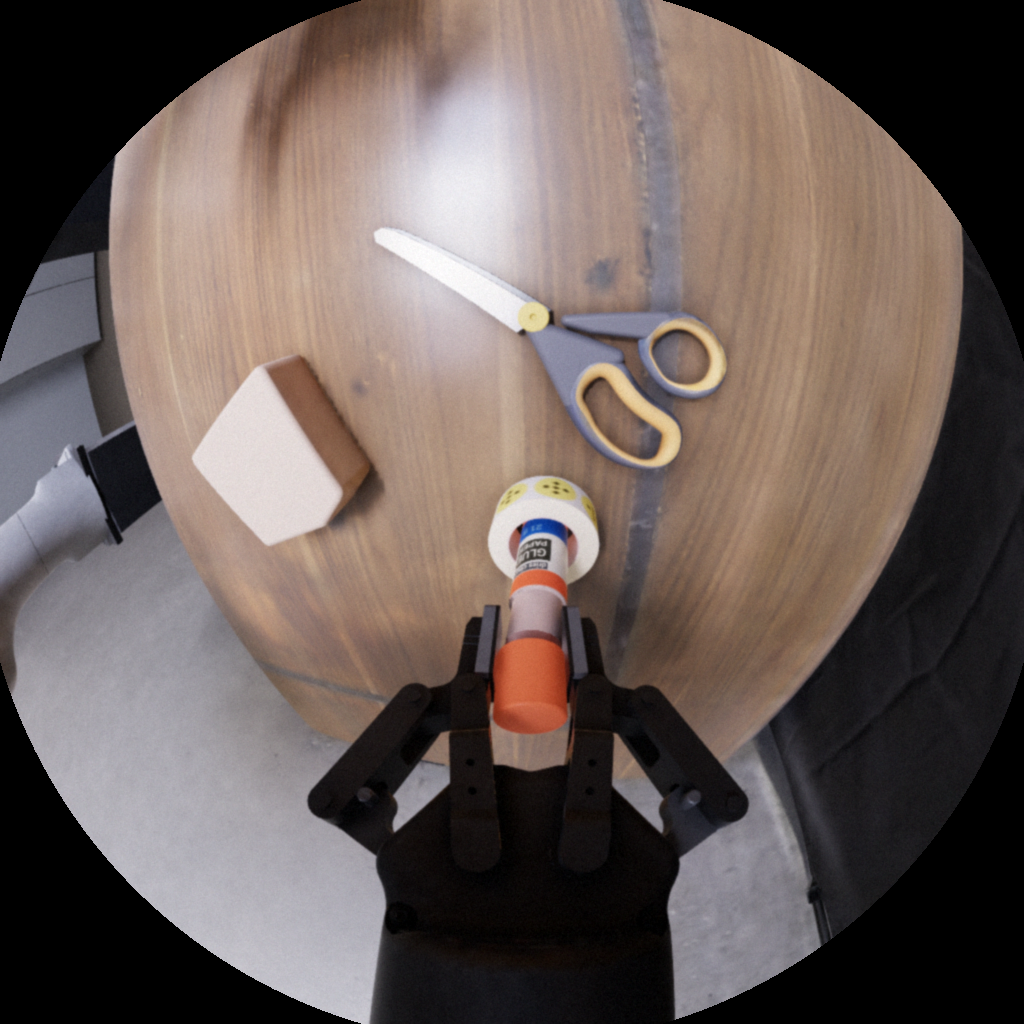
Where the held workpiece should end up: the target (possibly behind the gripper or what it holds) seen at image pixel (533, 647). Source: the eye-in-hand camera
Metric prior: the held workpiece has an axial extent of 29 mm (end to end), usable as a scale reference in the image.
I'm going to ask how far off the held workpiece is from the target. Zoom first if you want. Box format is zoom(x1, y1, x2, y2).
zoom(420, 600, 570, 750)
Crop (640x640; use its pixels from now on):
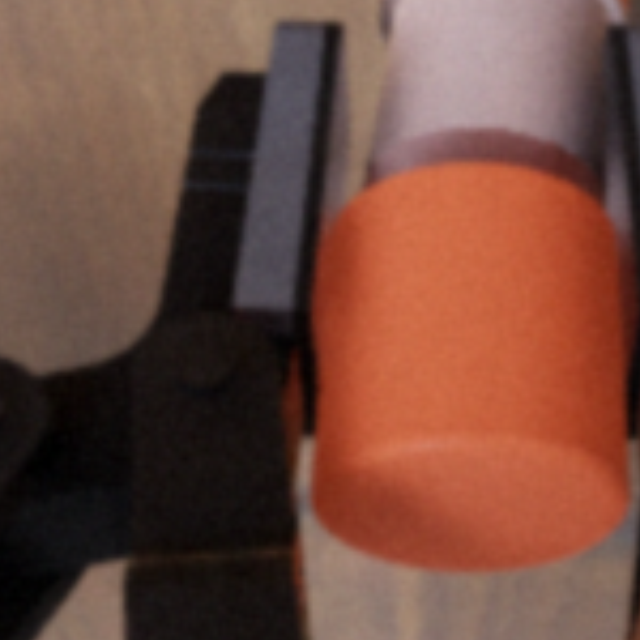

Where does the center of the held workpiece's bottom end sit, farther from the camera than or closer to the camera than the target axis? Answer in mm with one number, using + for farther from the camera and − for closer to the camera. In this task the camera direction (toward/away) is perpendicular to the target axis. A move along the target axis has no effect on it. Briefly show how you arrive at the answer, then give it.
Leading end at (472, 248), target at (484, 203)
Gap along the axis ≈ 6.8 mm
Pushed straight on, it lands at (479, 192)
Its miss has a component of 9.9 px closer to the camera
Scale that way ≈ 6.09 px/mm
Offset = 9.9 / 6.09 = 1.6 mm
Answer: -1.6

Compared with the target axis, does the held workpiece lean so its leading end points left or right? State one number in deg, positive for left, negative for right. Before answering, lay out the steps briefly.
Leading end at (472, 248)
20 mm back along its center line: (471, 430)
If it were straight, that would be at (451, 429)
The difference has a component of 19.3 px right
At about 11.61 px/mm, that's 19.3 / 11.61 = 1.7 mm
Its rear end leans asin(1.7 / 20) = 5° that way, so its leading end points left
Answer: 5

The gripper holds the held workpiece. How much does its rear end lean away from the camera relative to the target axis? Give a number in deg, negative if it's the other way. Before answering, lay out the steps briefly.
Leading end at (472, 248)
20 mm back along its center line: (471, 430)
If it were straight, that would be at (451, 429)
The difference has a component of 0.1 px farther from the camera
At about 5.37 px/mm, that's 0.1 / 5.37 = 0.0 mm
Its rear end leans asin(0.0 / 20) = 0° that way
Answer: 0

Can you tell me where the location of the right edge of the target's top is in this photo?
(606, 214)

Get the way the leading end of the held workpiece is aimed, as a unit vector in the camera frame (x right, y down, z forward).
[0.04, -0.53, 0.85]
